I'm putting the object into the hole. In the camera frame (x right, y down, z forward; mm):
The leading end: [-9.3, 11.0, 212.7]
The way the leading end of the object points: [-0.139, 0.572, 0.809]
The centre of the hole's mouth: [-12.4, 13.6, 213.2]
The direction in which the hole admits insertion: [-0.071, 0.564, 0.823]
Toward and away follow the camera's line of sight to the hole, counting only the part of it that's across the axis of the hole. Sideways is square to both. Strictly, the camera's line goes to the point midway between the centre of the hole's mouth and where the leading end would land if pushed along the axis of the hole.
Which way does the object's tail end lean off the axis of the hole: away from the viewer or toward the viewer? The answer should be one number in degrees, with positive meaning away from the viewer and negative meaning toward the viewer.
1
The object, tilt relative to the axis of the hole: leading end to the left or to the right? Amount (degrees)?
left, 4°
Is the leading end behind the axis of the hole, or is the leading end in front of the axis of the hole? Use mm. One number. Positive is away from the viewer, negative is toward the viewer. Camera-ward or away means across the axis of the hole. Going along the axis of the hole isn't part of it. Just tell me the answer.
2
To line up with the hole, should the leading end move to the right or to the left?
left
